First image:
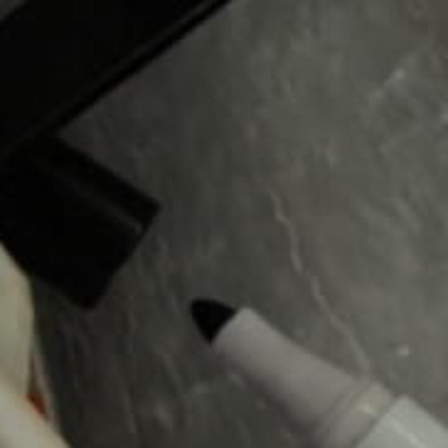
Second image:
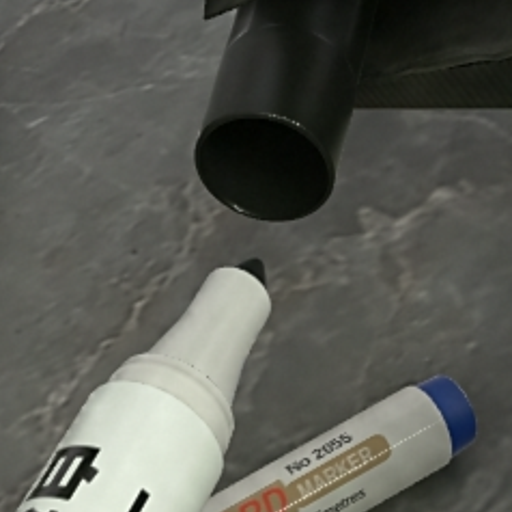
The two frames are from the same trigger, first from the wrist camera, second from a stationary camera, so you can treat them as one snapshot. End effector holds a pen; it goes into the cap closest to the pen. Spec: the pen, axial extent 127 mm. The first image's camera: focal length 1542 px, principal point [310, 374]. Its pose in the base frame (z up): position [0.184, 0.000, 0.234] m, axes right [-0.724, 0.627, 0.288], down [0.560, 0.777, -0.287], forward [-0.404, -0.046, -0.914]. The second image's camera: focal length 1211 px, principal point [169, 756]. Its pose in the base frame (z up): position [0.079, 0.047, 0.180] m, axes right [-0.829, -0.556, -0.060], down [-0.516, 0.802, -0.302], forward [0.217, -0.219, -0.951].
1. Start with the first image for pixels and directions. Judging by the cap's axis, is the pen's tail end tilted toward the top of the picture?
No
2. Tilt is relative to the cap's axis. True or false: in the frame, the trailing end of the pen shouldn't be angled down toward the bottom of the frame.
True
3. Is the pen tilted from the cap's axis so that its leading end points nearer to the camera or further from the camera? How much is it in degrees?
Further, 13 degrees
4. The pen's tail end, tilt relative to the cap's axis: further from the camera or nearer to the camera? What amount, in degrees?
Nearer, 13 degrees
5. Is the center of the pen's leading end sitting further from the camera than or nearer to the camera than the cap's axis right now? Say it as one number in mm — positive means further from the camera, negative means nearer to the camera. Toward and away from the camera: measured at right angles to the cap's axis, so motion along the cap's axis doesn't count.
3.0
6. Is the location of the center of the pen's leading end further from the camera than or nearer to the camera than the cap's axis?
Further
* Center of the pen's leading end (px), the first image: [192, 301]
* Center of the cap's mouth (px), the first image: [125, 260]
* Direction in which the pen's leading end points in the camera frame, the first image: [-0.77, -0.63, 0.11]
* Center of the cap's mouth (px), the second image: [263, 170]
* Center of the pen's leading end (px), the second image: [258, 262]
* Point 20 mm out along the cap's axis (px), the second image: [215, 345]
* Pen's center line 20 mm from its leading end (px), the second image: [172, 408]
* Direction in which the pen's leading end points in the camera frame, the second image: [0.42, -0.82, 0.38]
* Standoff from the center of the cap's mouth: 8.3 mm
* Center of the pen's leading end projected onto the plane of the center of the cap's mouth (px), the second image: [277, 192]
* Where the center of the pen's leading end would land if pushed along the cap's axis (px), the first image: [127, 258]
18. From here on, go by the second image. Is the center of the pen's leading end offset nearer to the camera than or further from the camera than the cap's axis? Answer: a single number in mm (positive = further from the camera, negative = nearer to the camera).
2.3
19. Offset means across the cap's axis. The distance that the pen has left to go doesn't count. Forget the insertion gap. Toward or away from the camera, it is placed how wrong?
Too far away from the camera
